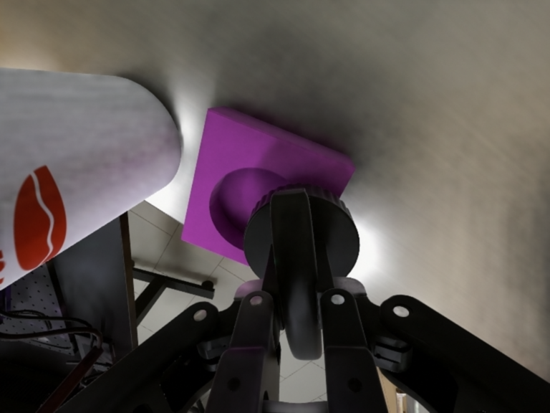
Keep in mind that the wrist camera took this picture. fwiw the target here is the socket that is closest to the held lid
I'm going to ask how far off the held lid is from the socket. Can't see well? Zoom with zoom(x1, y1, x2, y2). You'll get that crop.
zoom(100, 83, 430, 413)
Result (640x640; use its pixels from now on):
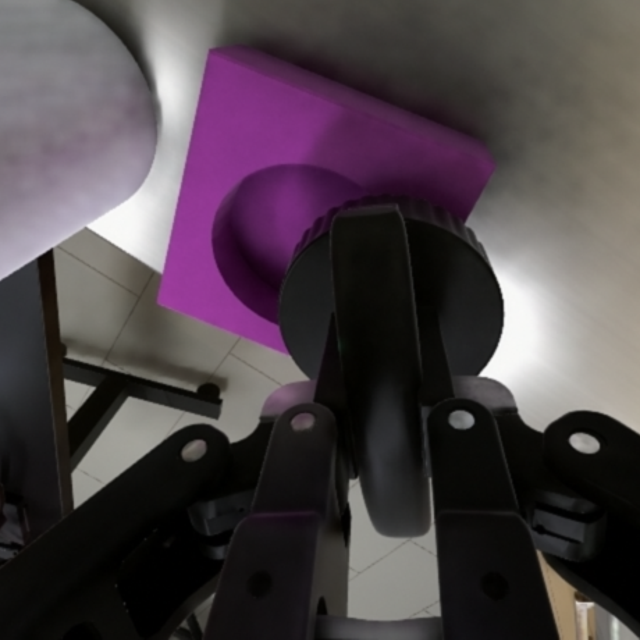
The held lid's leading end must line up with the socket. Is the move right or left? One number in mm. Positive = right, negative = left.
-32.4
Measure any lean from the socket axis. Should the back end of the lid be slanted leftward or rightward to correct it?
It should be slanted leftward.
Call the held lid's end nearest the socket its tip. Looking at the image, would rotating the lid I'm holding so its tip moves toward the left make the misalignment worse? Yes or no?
Yes
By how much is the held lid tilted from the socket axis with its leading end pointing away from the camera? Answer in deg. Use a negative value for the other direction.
+4
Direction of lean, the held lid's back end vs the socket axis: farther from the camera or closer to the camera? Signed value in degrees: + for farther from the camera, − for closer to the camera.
-4
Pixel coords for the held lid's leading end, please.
x=387, y=288
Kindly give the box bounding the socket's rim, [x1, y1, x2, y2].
[212, 163, 397, 331]
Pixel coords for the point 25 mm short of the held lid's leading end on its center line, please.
x=387, y=329
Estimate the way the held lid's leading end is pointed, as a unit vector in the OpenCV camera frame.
[0.09, -0.38, 0.92]
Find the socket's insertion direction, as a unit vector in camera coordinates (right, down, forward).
[0.16, -0.43, 0.89]
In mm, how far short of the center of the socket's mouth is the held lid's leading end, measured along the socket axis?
10.8 mm
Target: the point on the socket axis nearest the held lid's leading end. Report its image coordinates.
x=295, y=269
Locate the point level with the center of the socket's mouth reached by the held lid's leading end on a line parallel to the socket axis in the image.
x=389, y=273
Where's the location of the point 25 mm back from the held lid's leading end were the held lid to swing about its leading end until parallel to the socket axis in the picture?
x=382, y=333
